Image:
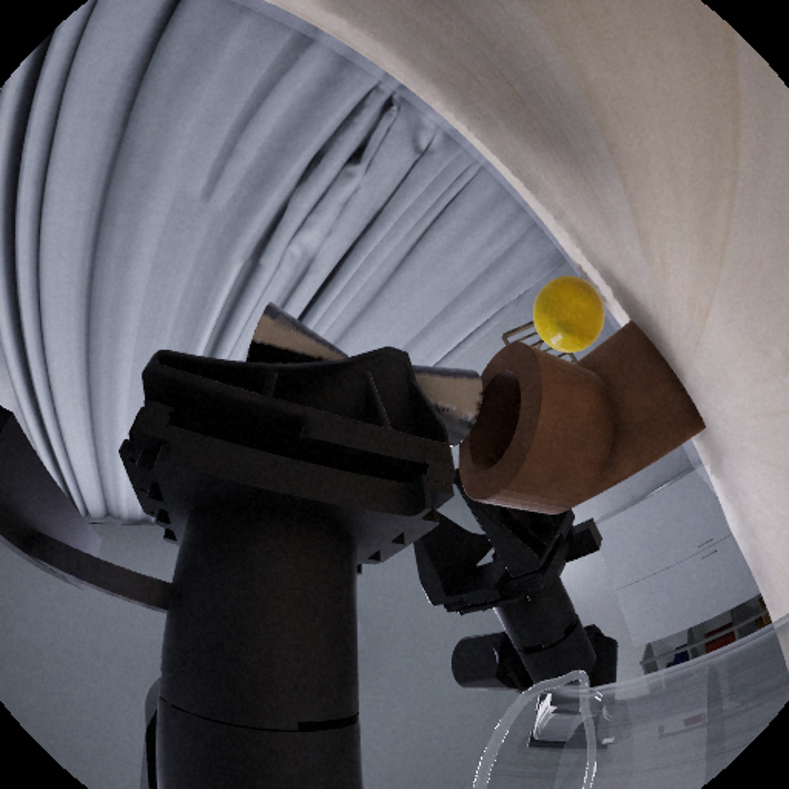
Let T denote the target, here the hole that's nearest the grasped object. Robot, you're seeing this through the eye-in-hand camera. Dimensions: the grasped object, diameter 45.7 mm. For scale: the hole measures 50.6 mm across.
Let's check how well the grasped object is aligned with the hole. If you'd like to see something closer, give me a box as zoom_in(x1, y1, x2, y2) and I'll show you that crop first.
zoom_in(170, 270, 530, 630)
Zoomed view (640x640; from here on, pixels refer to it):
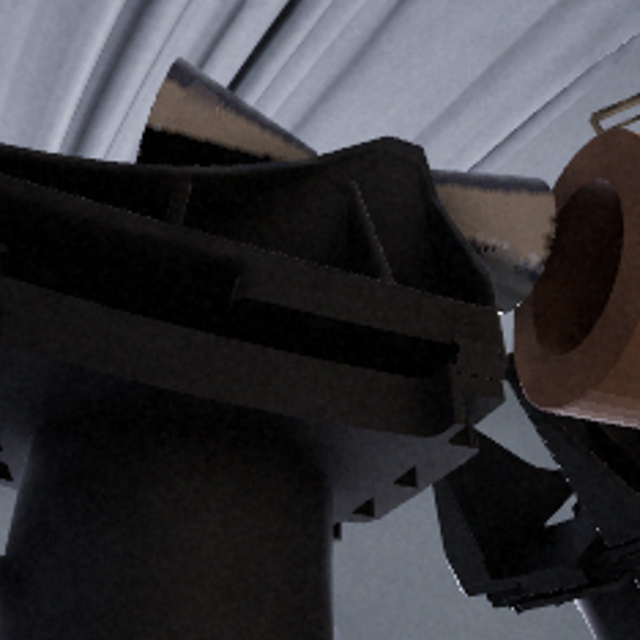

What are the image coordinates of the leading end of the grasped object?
x=514, y=245

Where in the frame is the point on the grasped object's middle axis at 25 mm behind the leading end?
x=445, y=221

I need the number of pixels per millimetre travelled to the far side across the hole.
1.5

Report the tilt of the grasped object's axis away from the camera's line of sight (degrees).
62

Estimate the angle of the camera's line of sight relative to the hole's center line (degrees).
65

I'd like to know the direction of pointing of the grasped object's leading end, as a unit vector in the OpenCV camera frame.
[0.91, 0.31, 0.29]

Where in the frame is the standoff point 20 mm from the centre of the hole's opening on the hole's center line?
x=508, y=247

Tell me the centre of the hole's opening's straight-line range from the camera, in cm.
17.1 cm

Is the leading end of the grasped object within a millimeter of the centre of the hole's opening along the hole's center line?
No

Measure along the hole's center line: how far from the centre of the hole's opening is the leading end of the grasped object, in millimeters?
8.2 mm

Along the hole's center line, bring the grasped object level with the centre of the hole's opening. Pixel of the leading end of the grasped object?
x=537, y=252

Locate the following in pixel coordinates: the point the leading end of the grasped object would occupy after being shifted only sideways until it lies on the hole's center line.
x=547, y=258

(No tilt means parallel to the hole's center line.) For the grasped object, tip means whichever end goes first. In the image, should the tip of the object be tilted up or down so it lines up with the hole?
up

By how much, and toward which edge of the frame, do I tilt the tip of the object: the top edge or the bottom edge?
2° toward the top edge

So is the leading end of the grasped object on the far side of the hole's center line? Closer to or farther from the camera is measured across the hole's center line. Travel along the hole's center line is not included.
Yes

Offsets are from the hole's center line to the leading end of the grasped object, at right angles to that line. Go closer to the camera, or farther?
Closer.

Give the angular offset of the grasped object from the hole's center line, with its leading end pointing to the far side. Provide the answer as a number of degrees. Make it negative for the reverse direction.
9

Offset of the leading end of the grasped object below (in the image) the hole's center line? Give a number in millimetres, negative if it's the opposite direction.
-0.9
